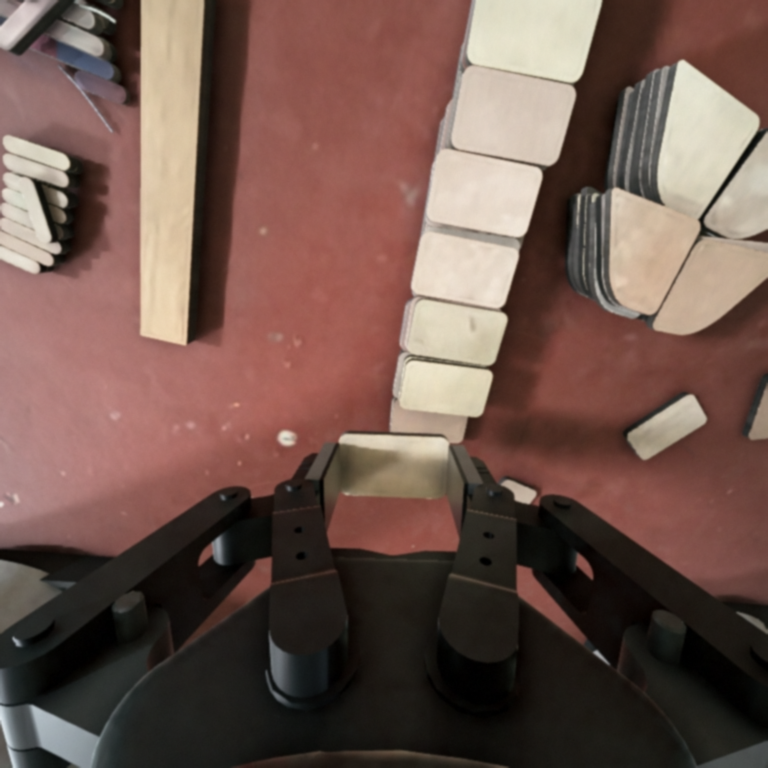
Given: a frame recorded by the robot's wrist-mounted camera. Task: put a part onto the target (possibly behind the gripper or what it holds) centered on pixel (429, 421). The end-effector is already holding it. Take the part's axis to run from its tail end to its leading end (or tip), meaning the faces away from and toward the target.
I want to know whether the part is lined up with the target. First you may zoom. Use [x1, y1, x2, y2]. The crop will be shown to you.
[230, 260, 550, 580]
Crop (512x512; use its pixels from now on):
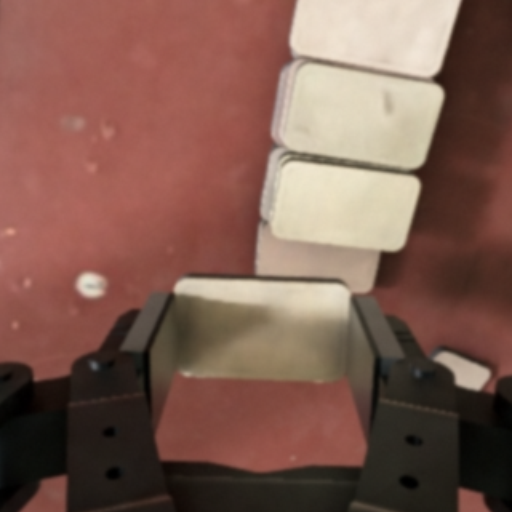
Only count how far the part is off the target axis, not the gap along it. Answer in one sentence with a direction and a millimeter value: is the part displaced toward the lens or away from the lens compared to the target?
It is displaced 19.3 mm toward the lens.
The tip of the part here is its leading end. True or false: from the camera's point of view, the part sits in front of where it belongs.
True
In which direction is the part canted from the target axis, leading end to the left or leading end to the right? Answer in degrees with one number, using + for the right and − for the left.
1
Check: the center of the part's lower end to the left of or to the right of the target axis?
left
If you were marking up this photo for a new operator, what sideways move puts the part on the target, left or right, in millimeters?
Right, 23.0 mm
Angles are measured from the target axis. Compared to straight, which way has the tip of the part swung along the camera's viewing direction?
Away from the camera
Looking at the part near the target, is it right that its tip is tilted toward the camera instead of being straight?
No
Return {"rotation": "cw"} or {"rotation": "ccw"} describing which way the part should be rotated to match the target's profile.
{"rotation": "cw"}
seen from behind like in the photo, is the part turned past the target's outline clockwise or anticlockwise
anticlockwise
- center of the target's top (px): [319, 258]
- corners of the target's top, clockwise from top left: [263, 220], [385, 230], [371, 295], [254, 285]
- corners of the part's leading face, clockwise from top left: [176, 272], [350, 278], [343, 374], [176, 367]
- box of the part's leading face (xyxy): [176, 272, 350, 374]
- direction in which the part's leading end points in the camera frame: [0.03, -0.19, 0.98]
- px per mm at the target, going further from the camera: 2.2
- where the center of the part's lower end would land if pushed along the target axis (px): [251, 228]
